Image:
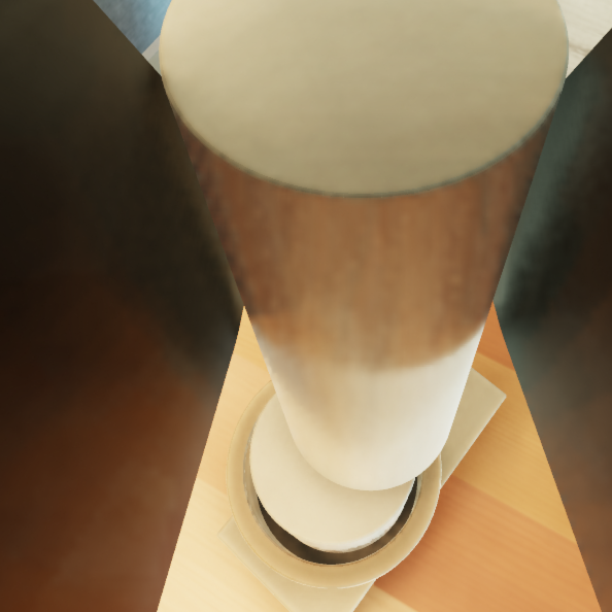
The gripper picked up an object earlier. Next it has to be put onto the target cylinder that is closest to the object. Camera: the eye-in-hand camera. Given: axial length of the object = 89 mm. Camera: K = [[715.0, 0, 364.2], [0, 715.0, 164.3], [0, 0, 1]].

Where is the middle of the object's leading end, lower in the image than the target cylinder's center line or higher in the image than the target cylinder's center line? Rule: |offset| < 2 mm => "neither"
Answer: Higher
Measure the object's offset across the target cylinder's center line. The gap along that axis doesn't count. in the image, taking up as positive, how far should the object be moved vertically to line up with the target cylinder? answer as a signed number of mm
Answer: -7 mm
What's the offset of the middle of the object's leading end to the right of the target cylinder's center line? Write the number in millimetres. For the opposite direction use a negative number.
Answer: 6
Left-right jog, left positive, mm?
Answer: 6 mm
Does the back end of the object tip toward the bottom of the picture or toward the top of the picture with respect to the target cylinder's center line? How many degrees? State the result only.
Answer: Up, 4°
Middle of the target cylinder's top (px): (334, 449)
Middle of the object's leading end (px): (370, 401)
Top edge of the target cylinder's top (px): (335, 364)
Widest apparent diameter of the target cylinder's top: 181 px
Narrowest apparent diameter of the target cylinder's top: 168 px
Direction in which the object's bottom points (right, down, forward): [0.01, 0.57, 0.82]
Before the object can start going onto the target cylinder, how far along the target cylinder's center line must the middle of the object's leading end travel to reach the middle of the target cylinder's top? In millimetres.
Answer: Can't tell exactly from nearly end-on: probably 0 to 6 mm. A look from the side would settle it.
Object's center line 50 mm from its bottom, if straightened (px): (370, 301)
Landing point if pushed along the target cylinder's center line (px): (370, 404)
